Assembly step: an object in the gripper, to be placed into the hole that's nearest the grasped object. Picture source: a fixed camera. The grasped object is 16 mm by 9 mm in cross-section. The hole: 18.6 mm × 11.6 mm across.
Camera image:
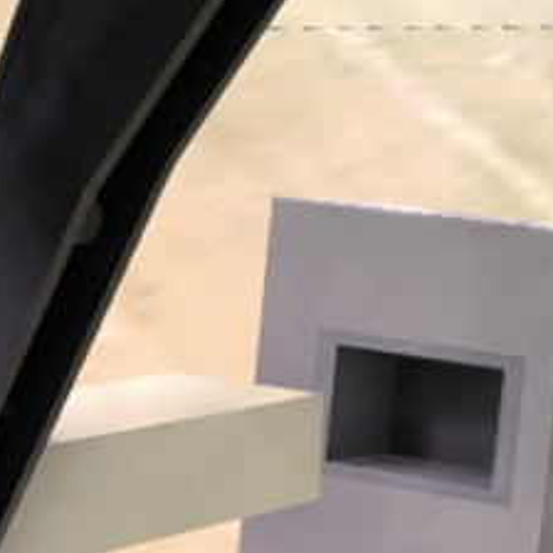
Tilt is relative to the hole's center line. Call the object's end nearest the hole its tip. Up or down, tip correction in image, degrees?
Down 4°
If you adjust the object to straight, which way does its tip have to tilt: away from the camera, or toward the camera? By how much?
Away from the camera, 2 degrees
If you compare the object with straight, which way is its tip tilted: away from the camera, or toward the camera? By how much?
Toward the camera, 2 degrees
